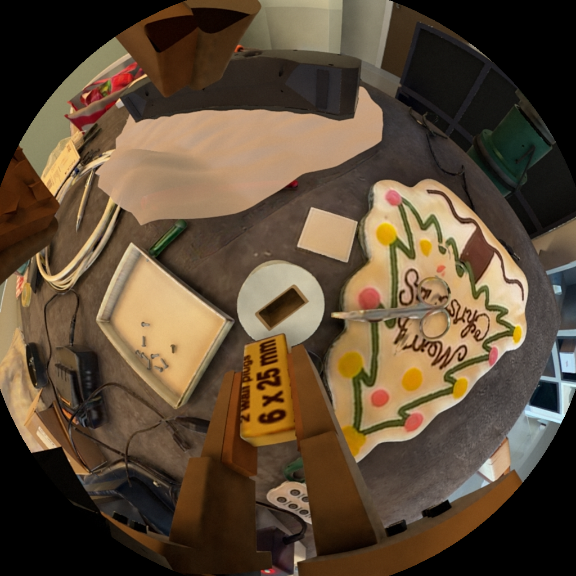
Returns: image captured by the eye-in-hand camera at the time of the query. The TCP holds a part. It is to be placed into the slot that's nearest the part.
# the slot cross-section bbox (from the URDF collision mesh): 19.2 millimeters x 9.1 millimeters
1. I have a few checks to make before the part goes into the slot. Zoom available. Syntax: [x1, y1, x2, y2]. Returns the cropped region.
[160, 240, 380, 460]
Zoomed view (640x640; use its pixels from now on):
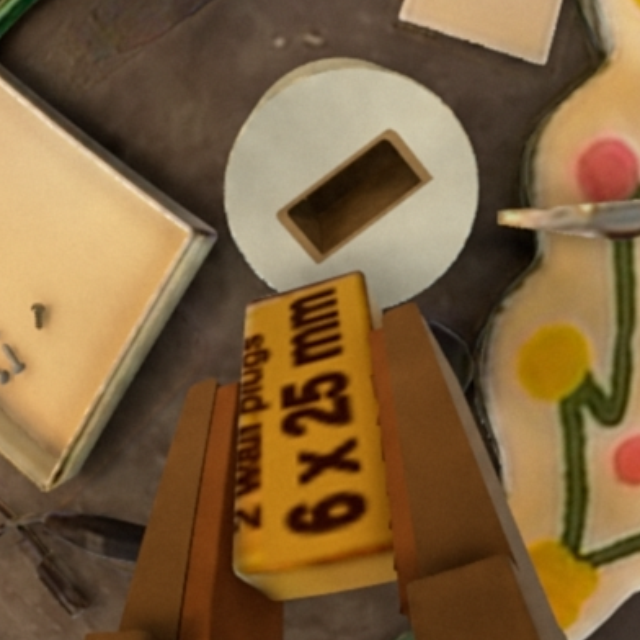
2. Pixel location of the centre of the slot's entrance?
(353, 196)
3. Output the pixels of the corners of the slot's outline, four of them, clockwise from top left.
(284, 212), (387, 134), (422, 181), (321, 256)
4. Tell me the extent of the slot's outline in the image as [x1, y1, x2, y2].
[284, 134, 422, 256]
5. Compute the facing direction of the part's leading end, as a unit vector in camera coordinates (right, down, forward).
[-0.10, -0.42, 0.90]
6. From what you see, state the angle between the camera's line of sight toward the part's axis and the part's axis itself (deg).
40°
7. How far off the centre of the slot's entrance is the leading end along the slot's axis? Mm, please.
9 mm
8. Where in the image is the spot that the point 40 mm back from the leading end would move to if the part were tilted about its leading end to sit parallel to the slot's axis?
(325, 498)
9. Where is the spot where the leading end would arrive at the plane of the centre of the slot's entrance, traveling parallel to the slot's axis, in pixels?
(311, 276)
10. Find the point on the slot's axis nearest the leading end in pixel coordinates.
(359, 214)
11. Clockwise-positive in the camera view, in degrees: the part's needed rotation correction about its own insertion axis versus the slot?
-18°
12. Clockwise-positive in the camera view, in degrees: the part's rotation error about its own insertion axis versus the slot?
18°
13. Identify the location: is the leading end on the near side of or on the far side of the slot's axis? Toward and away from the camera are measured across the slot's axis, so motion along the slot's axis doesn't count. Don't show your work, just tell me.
Far side
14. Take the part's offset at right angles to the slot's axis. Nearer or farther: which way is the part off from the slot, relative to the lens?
Farther
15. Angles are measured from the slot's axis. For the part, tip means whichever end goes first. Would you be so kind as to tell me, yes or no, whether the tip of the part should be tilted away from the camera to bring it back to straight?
Yes
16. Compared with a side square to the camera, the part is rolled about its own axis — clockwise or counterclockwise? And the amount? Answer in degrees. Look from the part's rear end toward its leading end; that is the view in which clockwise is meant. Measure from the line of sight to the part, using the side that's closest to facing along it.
Counterclockwise, 19°
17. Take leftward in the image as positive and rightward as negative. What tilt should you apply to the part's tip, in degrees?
2°
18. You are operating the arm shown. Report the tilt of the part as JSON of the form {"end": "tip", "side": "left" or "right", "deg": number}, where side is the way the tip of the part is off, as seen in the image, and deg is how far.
{"end": "tip", "side": "right", "deg": 2}
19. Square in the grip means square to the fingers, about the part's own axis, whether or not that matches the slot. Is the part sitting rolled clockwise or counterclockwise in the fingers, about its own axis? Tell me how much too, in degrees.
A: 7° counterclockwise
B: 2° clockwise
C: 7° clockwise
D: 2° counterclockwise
C
